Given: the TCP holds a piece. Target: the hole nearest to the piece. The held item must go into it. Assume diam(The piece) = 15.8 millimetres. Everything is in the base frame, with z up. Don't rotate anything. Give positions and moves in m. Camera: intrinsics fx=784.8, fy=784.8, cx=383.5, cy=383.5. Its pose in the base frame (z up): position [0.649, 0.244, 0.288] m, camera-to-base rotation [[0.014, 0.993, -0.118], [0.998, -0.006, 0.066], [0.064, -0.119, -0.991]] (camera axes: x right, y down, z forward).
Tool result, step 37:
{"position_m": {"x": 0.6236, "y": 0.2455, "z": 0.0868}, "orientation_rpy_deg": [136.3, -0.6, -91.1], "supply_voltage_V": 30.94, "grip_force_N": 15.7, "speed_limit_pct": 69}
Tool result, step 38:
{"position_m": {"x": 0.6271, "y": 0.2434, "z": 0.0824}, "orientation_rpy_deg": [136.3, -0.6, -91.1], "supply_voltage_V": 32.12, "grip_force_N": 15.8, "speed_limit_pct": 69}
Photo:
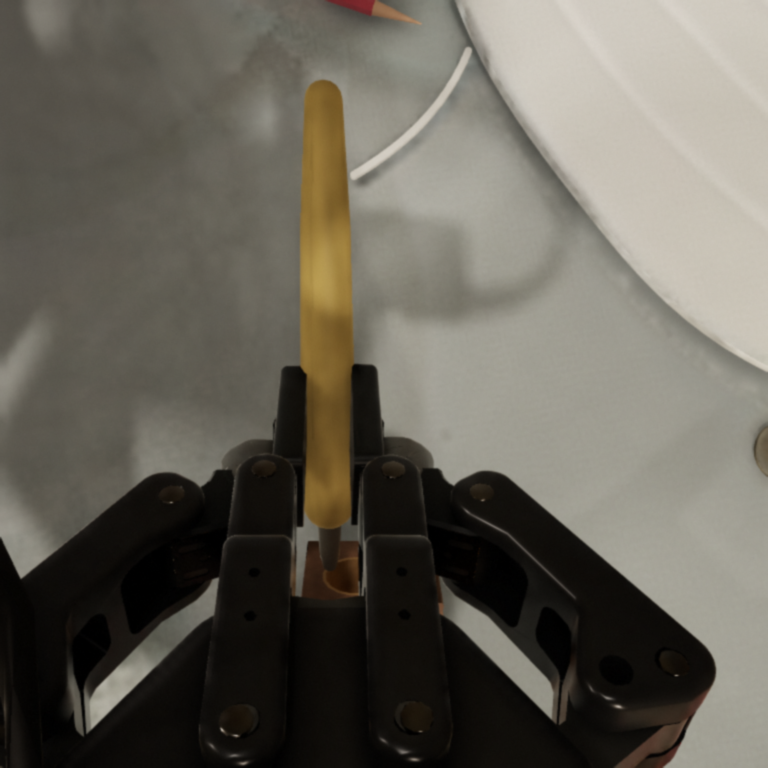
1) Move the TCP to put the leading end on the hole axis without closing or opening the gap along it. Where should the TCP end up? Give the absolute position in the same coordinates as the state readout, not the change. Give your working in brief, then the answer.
Now at {"x": 0.6271, "y": 0.2434, "z": 0.0824}
Move by {"x": 0.0012, "y": 0.0073, "z": 0.0023}
x: 0.6271 + 0.0012 = 0.6283
y: 0.2434 + 0.0073 = 0.2507
z: 0.0824 + 0.0023 = 0.0847
=> {"x": 0.6283, "y": 0.2507, "z": 0.0847}
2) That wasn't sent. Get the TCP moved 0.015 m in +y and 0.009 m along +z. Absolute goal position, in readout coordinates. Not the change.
{"x": 0.6271, "y": 0.2584, "z": 0.0914}
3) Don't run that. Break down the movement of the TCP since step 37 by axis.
{"x": 0.0035, "y": -0.0021, "z": -0.0044}
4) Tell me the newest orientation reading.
[136.3, -0.6, -91.1]
